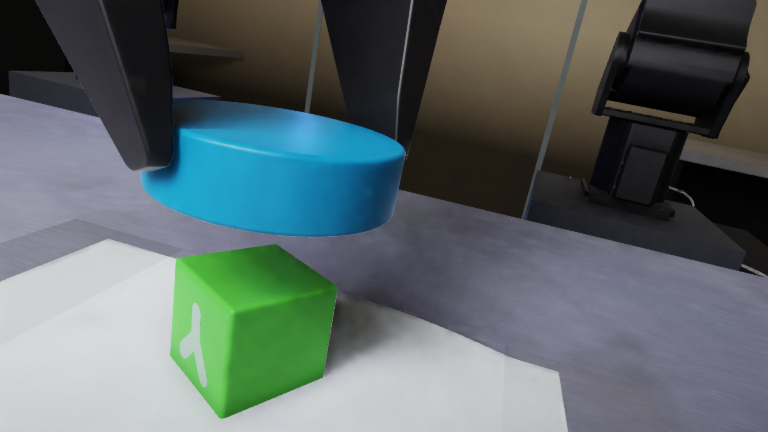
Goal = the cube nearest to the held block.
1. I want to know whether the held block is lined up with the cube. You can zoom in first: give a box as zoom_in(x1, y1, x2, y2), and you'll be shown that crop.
zoom_in(110, 60, 460, 410)
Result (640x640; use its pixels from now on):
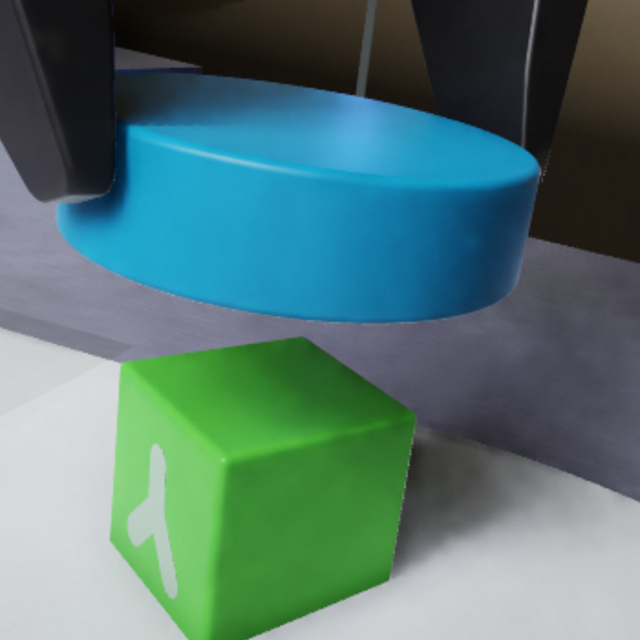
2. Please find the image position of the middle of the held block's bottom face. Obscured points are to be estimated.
(300, 241)
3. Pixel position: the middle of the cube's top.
(270, 386)
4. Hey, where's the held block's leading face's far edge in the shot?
(305, 189)
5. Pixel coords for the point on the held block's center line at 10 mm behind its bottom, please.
(311, 157)
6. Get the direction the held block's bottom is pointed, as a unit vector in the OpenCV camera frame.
[-0.19, 0.94, 0.30]
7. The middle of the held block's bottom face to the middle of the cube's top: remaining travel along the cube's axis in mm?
19.7 mm
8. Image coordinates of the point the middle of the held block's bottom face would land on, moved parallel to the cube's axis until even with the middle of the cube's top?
(281, 394)
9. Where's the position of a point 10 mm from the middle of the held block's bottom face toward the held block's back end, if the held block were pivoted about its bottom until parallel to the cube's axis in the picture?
(310, 157)
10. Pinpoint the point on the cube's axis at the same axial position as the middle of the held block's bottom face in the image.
(287, 235)
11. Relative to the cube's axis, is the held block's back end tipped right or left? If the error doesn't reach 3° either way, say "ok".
ok
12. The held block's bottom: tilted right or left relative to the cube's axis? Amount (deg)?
left, 1°
